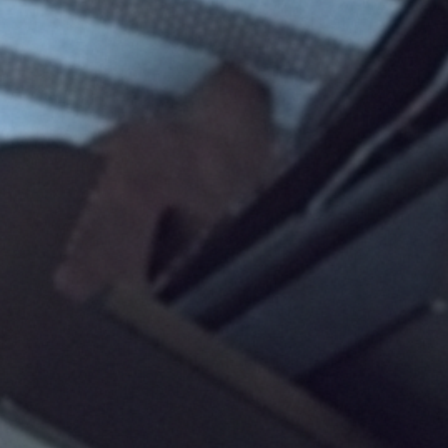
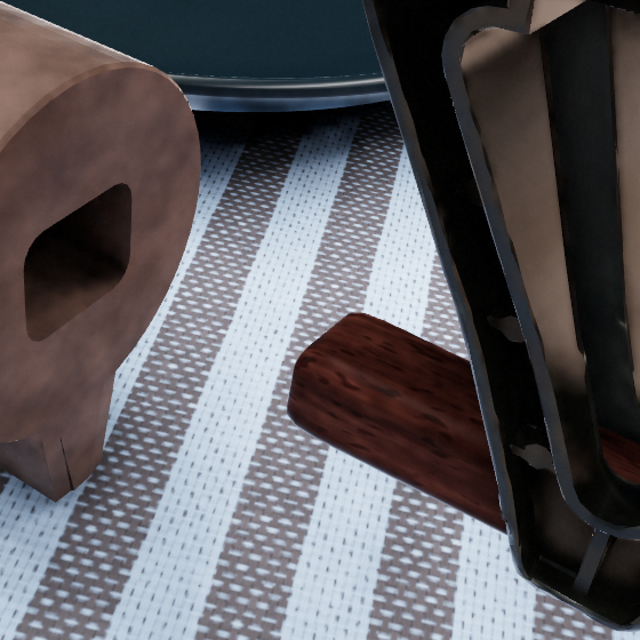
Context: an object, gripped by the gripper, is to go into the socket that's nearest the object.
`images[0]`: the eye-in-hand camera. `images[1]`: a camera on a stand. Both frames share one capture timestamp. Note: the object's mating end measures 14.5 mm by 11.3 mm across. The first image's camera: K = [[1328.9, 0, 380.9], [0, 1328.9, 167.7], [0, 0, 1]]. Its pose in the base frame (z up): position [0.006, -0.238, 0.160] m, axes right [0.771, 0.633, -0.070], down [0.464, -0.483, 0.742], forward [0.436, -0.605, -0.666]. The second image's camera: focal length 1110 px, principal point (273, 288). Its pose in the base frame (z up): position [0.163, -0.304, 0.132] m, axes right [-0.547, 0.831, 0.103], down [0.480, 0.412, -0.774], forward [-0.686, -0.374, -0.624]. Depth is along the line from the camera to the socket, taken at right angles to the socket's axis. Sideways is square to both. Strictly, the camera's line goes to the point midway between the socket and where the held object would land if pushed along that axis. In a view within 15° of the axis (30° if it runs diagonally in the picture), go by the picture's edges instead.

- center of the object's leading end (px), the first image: (334, 153)
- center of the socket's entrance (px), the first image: (210, 272)
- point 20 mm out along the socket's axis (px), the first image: (292, 207)
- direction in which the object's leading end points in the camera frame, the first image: [-0.64, 0.46, 0.62]
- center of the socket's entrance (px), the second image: (80, 261)
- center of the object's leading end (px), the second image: (316, 361)
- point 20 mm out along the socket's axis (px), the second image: (208, 329)
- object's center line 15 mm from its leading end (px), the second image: (430, 418)
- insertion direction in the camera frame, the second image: [-0.83, -0.41, 0.37]
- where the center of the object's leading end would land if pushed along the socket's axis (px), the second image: (95, 247)
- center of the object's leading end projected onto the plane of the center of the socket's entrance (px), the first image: (192, 266)
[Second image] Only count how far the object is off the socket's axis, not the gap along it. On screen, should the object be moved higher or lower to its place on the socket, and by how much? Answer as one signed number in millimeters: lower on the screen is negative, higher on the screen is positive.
-2.5 mm
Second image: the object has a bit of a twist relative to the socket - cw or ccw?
cw
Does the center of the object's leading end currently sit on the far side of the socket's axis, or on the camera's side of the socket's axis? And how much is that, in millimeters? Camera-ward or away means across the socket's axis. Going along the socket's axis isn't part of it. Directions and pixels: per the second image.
far side, 1.6 mm
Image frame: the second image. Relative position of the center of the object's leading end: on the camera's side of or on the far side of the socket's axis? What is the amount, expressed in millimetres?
far side, 1.6 mm
